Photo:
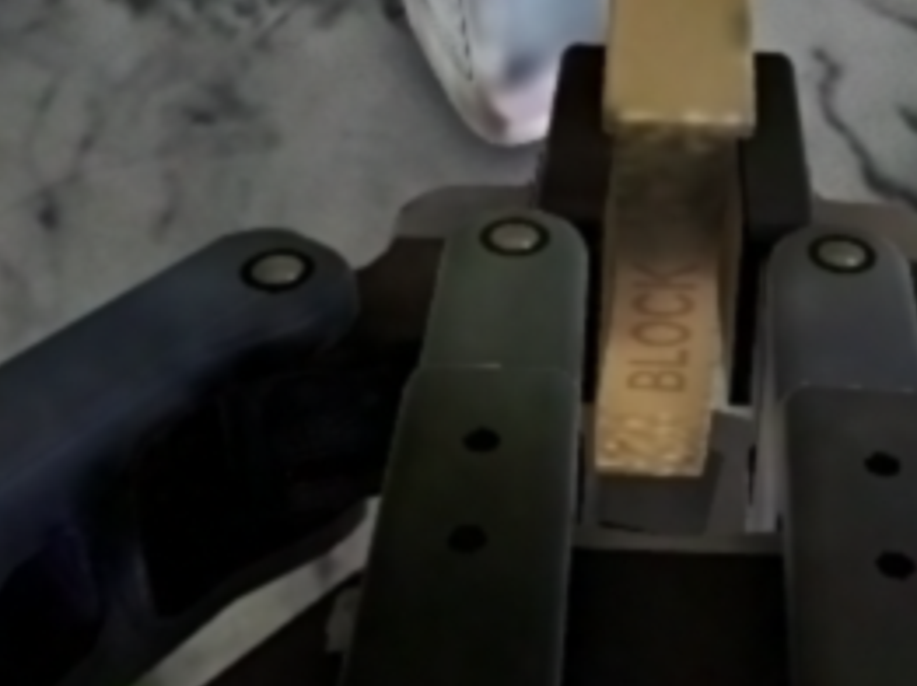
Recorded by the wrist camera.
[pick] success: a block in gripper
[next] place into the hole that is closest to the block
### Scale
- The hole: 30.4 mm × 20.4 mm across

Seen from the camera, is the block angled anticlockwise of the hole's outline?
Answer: Yes
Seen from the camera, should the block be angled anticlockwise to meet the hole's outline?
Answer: No
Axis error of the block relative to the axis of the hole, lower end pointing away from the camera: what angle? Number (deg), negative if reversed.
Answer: 0.1
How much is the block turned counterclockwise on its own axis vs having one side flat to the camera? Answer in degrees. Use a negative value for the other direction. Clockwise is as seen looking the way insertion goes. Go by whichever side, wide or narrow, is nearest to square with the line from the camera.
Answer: 2.8
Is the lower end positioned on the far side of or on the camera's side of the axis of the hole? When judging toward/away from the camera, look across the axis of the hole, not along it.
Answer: far side
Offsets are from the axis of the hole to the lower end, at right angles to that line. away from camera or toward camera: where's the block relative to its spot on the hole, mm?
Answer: away from camera, 3.2 mm
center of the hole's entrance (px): (640, 522)
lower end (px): (650, 396)
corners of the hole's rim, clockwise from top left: (602, 423), (724, 452), (681, 629), (550, 595)
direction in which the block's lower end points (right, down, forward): [-0.04, 0.59, 0.81]
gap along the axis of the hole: 34.0 mm
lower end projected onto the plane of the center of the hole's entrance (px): (641, 503)
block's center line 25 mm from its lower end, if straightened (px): (658, 299)
